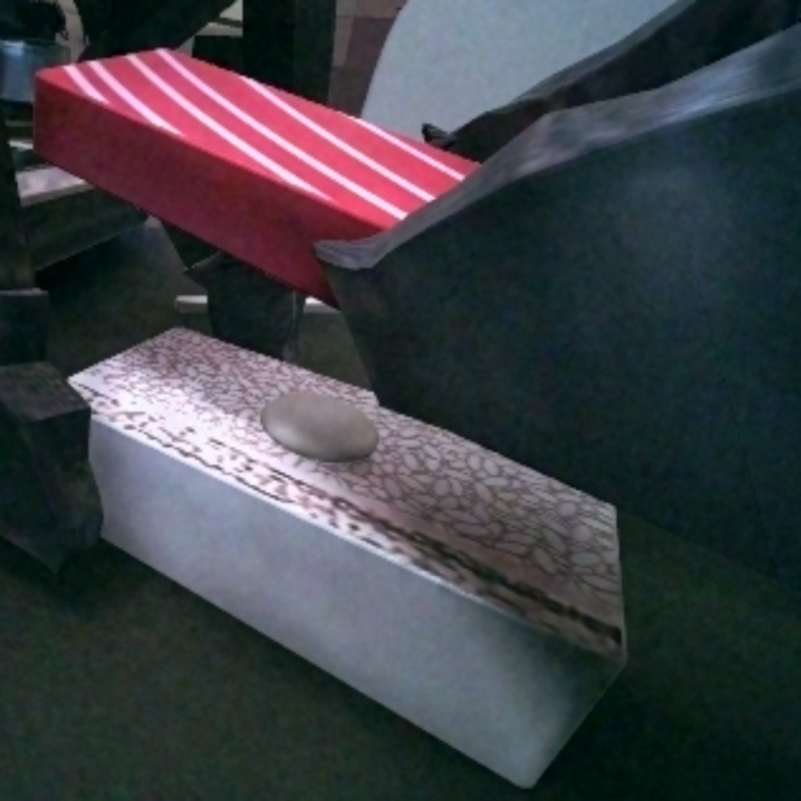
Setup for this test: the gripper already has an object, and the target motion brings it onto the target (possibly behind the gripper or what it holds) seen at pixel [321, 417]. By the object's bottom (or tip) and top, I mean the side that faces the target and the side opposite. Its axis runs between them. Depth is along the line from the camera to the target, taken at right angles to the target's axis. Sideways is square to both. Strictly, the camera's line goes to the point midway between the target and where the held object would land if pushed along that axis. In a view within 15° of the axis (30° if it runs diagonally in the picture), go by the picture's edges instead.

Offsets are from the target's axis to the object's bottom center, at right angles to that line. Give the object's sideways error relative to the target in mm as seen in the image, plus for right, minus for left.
-2.9 mm

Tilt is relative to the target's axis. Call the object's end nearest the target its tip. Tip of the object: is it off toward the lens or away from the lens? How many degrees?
Away from the lens, 14°

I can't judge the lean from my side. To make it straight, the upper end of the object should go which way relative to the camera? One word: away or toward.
away

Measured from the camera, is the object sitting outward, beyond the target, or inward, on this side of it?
Inward

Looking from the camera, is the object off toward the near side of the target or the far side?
Near side

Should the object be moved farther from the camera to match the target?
Yes

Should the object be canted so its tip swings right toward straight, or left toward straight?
Right

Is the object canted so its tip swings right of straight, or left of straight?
Left

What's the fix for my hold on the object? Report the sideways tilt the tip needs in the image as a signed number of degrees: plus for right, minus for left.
8°
